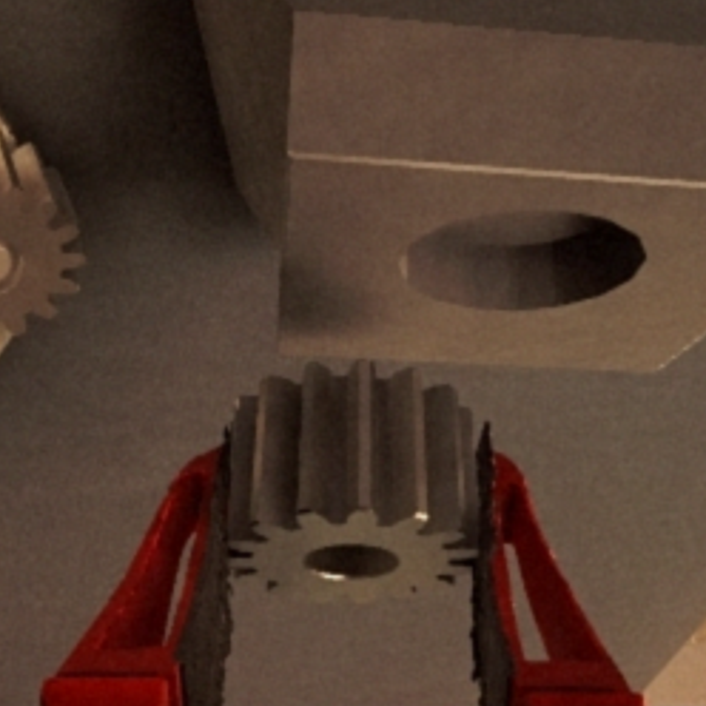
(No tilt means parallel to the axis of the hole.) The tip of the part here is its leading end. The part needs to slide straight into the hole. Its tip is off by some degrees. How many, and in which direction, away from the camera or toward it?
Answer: 14 degrees, away from the camera.

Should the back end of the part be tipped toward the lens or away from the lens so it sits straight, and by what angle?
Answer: Away from the lens, 14°

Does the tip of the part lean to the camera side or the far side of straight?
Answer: It leans to the far side, by 14°.

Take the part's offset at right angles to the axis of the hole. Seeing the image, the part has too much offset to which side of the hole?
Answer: The left

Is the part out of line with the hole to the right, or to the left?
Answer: left

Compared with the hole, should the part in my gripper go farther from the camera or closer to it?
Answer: It should go farther from the camera.

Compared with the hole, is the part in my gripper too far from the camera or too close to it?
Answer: It's too close to the camera.

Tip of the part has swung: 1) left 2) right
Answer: 1
